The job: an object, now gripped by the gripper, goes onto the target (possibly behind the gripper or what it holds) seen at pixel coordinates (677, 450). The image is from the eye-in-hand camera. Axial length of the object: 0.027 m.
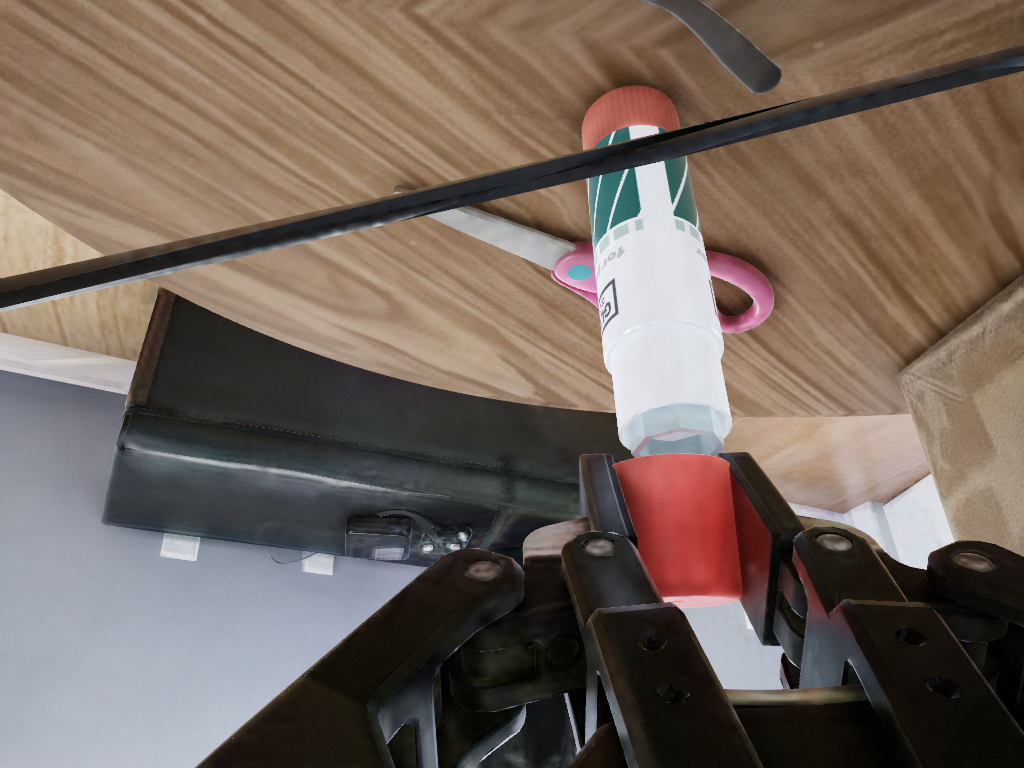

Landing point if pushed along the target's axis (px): [663, 458]
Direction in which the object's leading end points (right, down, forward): [-0.02, -0.93, 0.36]
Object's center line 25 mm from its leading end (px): [677, 594]
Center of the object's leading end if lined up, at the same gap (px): [679, 463]

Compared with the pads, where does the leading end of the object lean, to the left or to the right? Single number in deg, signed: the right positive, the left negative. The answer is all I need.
0
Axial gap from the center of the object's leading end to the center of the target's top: 0.30 cm

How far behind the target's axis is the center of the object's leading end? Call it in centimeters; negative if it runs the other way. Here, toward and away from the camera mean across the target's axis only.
+0.27

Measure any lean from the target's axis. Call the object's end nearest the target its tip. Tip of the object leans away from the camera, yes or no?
No
